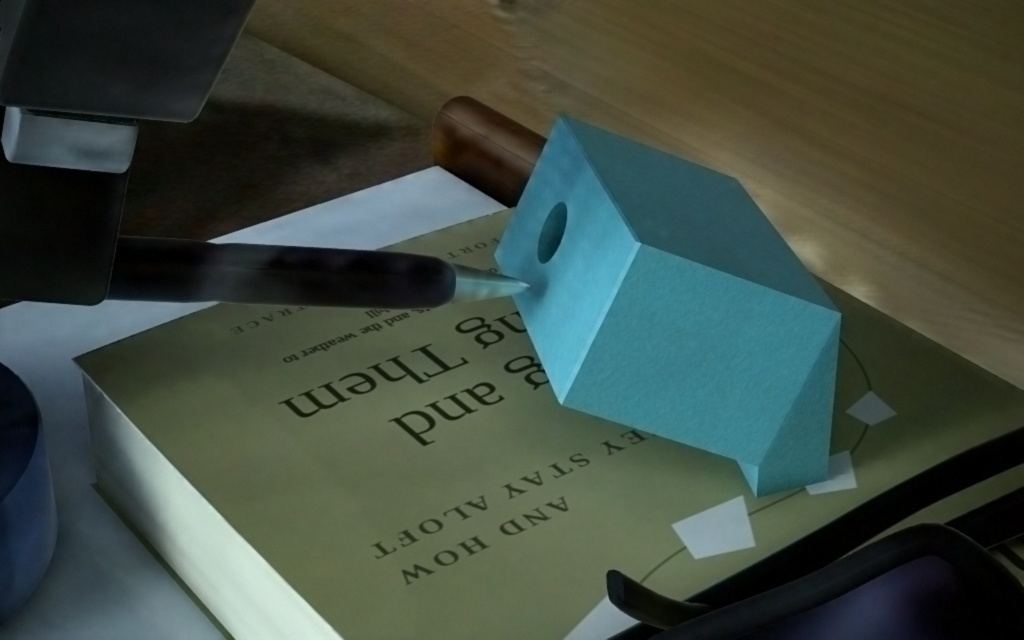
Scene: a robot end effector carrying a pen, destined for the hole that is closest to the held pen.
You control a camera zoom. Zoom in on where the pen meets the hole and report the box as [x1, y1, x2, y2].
[320, 140, 600, 420]
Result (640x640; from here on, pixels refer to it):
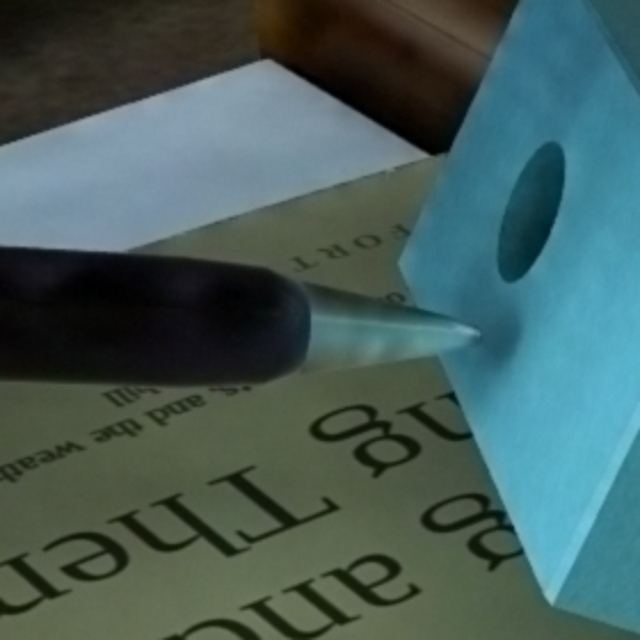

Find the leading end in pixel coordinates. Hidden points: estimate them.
x=482, y=336

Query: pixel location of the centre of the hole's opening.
x=530, y=211

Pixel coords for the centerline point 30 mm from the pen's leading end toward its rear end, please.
x=101, y=319

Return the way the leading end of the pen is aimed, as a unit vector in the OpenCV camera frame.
[0.93, 0.04, 0.35]

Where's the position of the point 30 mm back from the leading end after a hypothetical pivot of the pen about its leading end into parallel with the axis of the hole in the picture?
x=117, y=214

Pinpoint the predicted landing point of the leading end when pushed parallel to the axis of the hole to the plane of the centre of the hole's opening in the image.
x=517, y=347

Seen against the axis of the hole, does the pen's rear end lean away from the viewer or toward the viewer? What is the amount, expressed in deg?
Toward, 2.5°

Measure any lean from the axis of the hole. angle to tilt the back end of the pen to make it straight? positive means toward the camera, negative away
-2.5°

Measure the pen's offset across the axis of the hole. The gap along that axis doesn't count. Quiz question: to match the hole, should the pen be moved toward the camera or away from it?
Away from it

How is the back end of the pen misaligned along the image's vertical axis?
Tilted down

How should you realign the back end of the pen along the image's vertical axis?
Tilt it up

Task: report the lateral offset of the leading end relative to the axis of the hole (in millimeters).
12.3 mm
